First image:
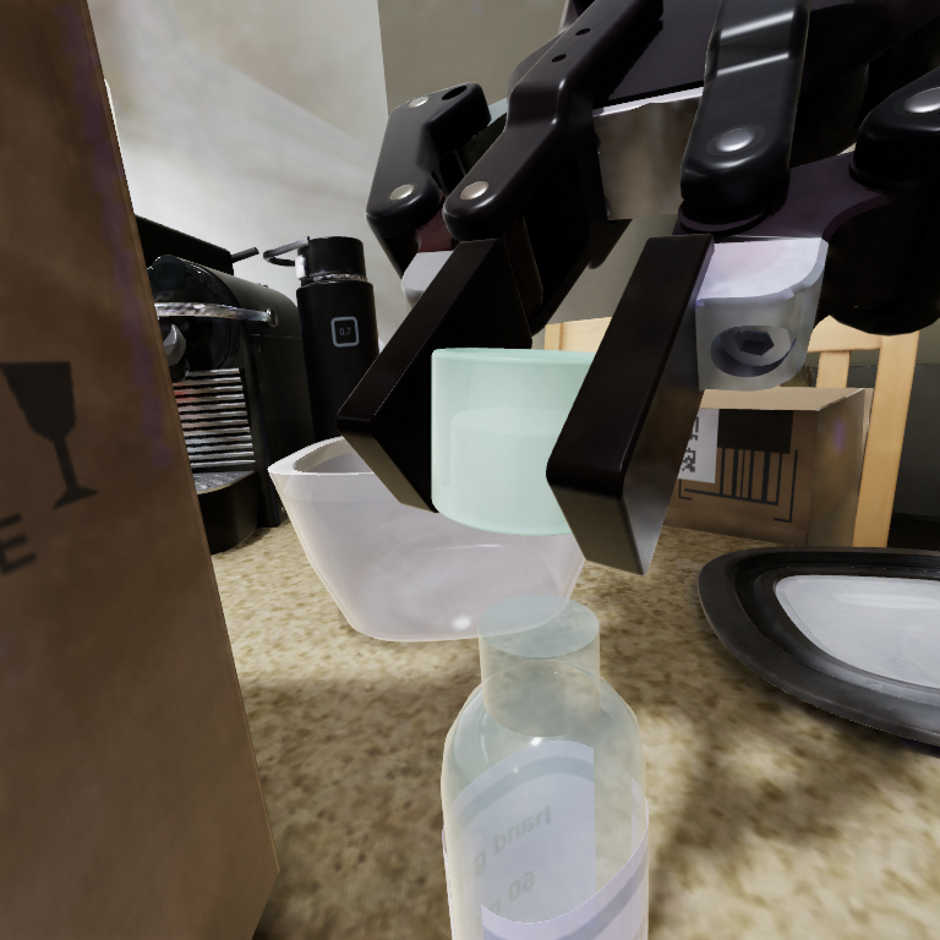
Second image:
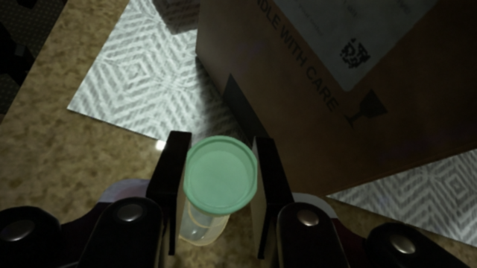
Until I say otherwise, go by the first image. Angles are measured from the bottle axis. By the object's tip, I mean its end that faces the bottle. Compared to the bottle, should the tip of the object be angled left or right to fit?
Right.
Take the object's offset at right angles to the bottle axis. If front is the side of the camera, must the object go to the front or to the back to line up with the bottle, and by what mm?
To the back, 5.3 mm.
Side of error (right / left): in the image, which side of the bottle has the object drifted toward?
Left
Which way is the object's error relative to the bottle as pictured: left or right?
Left
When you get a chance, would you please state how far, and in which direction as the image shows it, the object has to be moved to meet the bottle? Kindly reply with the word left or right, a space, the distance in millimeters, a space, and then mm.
right 1.7 mm
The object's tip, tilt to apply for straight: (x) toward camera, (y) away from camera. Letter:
x
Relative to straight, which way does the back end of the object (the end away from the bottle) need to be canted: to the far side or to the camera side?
Far side
